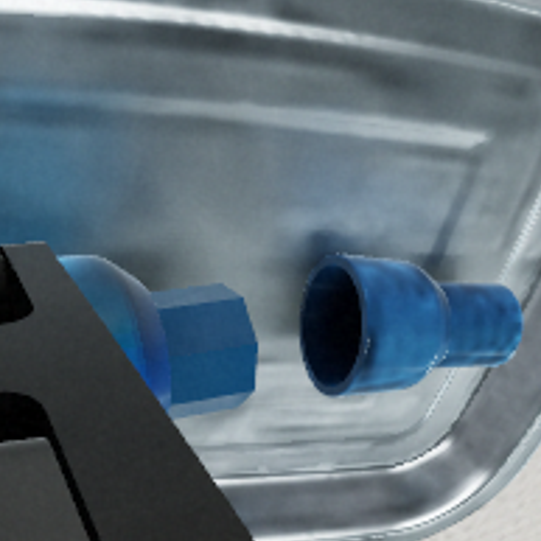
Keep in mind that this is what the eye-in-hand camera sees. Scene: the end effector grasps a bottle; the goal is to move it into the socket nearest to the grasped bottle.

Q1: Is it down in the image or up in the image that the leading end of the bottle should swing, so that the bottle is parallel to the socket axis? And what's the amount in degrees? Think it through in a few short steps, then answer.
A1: Leading end at (230,345)
10 mm back along its center line: (181,353)
If it were straight, that would be at (180,345)
The difference has a component of 8.2 px down in the image
At about 5.48 px/mm, that's 8.2 / 5.48 = 1.5 mm
Its tail end leans asin(1.5 / 10) = 9° that way, so its leading end points up in the image
Answer: Down, 9°

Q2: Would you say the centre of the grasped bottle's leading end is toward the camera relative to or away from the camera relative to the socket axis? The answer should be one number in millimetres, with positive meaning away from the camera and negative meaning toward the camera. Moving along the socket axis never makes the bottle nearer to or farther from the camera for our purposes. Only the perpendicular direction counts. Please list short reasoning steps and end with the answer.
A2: Leading end at (230,345), socket at (330,325)
Gap along the axis ≈ 24.5 mm
Pushed straight in, it lands at (342,345)
Its miss has a component of 12.1 px toward the camera
Scale that way ≈ 2.45 px/mm
Offset = 12.1 / 2.45 = 4.9 mm
Answer: -4.9

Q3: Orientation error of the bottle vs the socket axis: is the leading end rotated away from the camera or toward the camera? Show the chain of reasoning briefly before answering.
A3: Leading end at (230,345)
10 mm back along its center line: (181,353)
If it were straight, that would be at (180,345)
The difference has a component of 0.8 px toward the camera
At about 1.76 px/mm, that's 0.8 / 1.76 = 0.5 mm
Its tail end leans asin(0.5 / 10) = 3° that way, so its leading end points away from the camera
Answer: Away

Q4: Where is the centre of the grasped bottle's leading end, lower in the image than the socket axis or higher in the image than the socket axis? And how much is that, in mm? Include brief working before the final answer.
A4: Leading end at (230,345), socket at (330,325)
Gap along the axis ≈ 24.5 mm
Pushed straight in, it lands at (342,345)
Its miss has a component of 19.3 px down in the image
Scale that way ≈ 5.03 px/mm
Offset = 19.3 / 5.03 = 3.8 mm
Answer: Lower, 3.8 mm
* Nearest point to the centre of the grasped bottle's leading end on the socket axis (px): (220,325)
